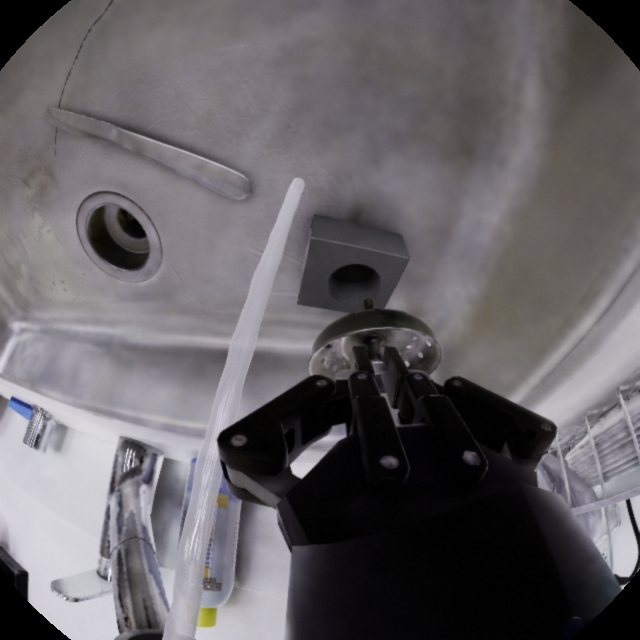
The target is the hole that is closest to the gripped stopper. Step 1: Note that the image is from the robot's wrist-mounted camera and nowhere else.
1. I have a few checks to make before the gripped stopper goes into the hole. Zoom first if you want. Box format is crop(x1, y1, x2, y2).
crop(280, 200, 470, 390)
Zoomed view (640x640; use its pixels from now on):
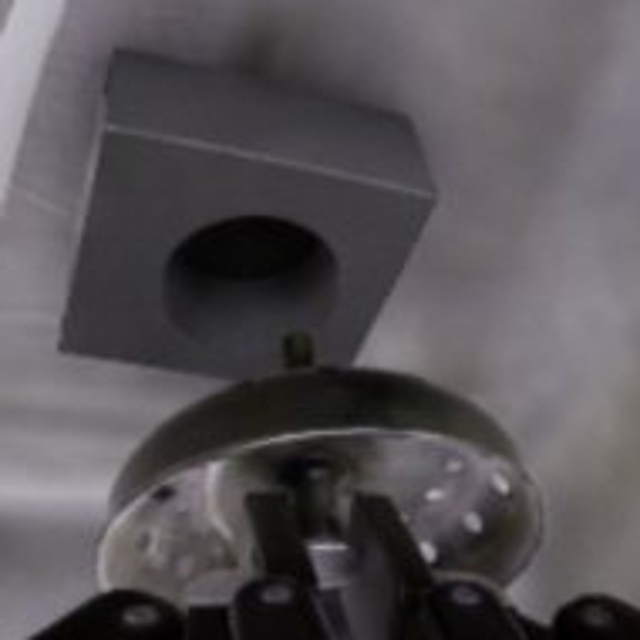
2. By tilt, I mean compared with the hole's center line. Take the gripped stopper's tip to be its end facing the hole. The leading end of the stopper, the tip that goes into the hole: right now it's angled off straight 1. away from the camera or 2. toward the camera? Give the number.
2
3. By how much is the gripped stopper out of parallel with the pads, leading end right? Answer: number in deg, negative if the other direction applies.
-1.8
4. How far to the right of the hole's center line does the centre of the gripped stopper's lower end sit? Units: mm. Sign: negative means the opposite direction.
8
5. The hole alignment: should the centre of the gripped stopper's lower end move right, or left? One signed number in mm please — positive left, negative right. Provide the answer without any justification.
8
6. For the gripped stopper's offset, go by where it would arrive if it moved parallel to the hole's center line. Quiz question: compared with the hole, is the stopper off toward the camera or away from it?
Toward it
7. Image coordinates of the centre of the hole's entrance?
[251, 288]
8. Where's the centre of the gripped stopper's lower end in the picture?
[296, 339]
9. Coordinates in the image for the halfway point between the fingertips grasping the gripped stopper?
[314, 540]
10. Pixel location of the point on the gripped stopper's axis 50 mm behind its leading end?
[321, 557]
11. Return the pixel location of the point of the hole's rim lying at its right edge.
[342, 279]
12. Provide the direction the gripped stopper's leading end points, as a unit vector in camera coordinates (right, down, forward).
[0.01, -0.79, 0.61]
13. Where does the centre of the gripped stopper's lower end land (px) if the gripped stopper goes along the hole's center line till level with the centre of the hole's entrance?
[286, 264]
